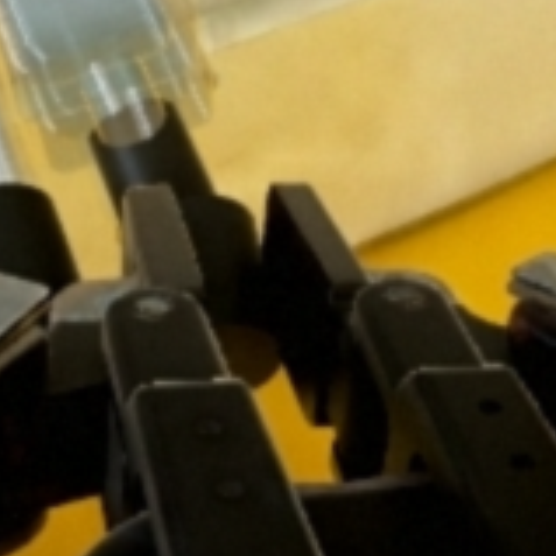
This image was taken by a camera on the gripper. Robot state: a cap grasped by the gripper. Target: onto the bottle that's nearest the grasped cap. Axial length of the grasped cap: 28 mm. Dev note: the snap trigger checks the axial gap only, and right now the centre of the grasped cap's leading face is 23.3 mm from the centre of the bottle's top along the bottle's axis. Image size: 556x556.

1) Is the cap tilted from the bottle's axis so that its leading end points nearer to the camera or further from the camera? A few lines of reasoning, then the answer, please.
If it were straight, the cap would be seen about 66° from end-on
It's seen about 47° from end-on
Its tail end leans 66 - 47 = 19° nearer to the camera, so its leading end points further from the camera
Final answer: Further
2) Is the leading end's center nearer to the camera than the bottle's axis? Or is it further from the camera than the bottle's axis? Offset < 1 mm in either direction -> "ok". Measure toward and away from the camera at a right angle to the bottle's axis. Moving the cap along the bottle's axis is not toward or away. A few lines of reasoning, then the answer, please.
Leading end at [200, 236], bottle at [132, 125]
Gap along the axis ≈ 23.3 mm
Pushed straight on, it lands at [152, 127]
Its miss has a component of 9.7 px further from the camera
Scale that way ≈ 2.89 px/mm
Offset = 9.7 / 2.89 = 3.4 mm
Final answer: Further
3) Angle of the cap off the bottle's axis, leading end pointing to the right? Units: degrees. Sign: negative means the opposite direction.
+10
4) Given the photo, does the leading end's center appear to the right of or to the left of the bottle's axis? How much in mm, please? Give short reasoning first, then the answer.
Leading end at [200, 236], bottle at [132, 125]
Gap along the axis ≈ 23.3 mm
Pushed straight on, it lands at [152, 127]
Its miss has a component of 17.6 px to the right
Scale that way ≈ 5.64 px/mm
Offset = 17.6 / 5.64 = 3.1 mm
Final answer: 3.1 mm right
